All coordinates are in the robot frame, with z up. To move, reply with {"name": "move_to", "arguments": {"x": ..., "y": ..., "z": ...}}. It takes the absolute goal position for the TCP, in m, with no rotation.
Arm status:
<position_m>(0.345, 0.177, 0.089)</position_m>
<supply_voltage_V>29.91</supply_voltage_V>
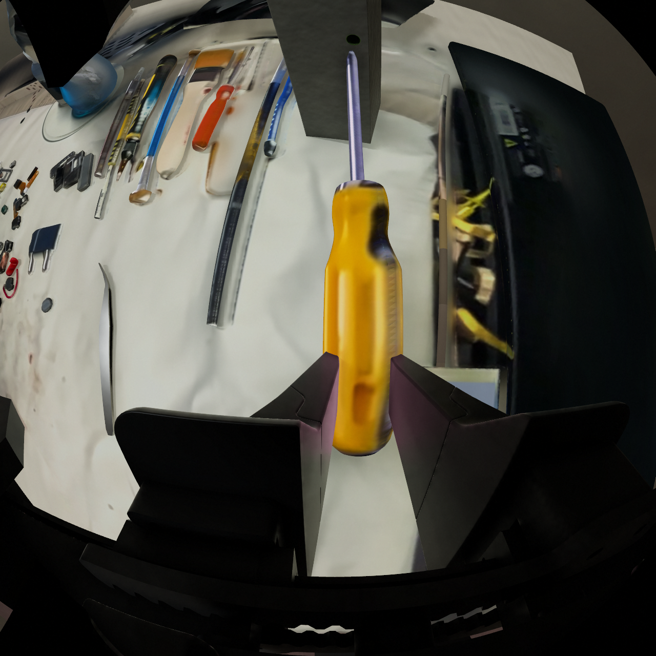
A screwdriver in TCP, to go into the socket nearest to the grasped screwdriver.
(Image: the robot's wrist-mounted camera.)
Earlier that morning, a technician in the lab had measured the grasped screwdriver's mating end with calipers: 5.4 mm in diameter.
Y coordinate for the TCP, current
0.177
